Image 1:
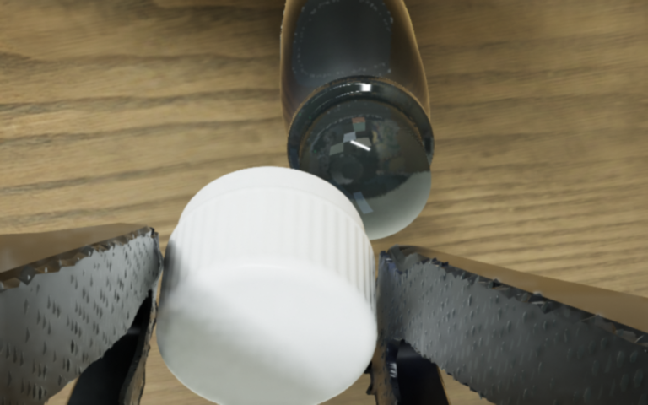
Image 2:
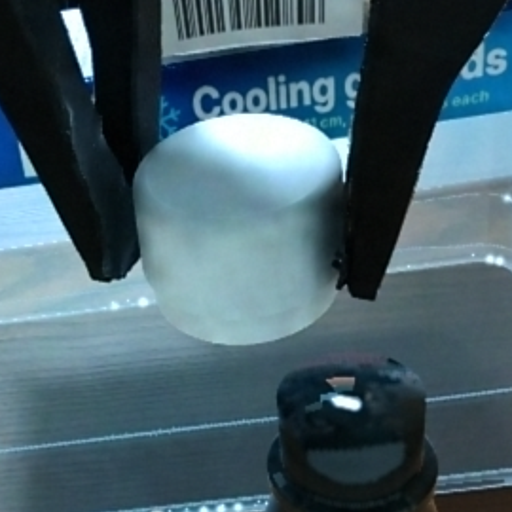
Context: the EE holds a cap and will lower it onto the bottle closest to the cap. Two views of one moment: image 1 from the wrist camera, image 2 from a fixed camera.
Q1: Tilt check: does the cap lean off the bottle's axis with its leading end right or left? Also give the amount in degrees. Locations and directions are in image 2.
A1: 0.4° left

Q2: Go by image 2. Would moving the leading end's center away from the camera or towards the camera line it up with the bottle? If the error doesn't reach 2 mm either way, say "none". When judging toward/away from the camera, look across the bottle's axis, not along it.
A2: towards

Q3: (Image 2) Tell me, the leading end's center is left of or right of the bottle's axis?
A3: left

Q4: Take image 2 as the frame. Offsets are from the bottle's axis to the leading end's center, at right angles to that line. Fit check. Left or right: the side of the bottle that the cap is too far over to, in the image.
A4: Left

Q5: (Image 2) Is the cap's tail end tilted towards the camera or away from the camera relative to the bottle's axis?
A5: towards

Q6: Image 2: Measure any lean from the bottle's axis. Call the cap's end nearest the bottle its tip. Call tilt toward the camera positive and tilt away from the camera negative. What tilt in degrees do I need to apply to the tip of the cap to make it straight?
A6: +8.4°

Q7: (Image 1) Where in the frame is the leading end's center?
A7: (271, 243)

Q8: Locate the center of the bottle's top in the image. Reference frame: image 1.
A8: (364, 184)

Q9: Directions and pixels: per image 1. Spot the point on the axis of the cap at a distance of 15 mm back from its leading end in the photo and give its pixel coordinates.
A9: (268, 313)

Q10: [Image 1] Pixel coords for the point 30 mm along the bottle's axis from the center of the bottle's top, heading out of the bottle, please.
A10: (376, 278)

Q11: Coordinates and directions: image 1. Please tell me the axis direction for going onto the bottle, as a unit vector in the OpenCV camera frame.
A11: [-0.01, -0.48, 0.88]

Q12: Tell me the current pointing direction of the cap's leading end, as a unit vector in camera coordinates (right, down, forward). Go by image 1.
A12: [-0.03, -0.60, 0.80]

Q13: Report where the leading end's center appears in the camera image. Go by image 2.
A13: (245, 280)

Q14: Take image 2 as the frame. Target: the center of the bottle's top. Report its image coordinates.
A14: (349, 394)

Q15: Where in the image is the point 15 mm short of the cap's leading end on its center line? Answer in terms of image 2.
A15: (237, 201)

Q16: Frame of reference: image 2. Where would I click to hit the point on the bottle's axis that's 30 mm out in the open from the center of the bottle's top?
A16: (348, 235)

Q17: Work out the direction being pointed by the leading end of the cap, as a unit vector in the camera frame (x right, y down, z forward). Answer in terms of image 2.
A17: [0.17, 0.69, 0.70]

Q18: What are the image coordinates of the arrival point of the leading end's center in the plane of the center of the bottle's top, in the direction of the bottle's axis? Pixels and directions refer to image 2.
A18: (256, 389)

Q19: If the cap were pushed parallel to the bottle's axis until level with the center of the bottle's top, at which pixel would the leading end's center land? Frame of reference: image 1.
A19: (278, 178)
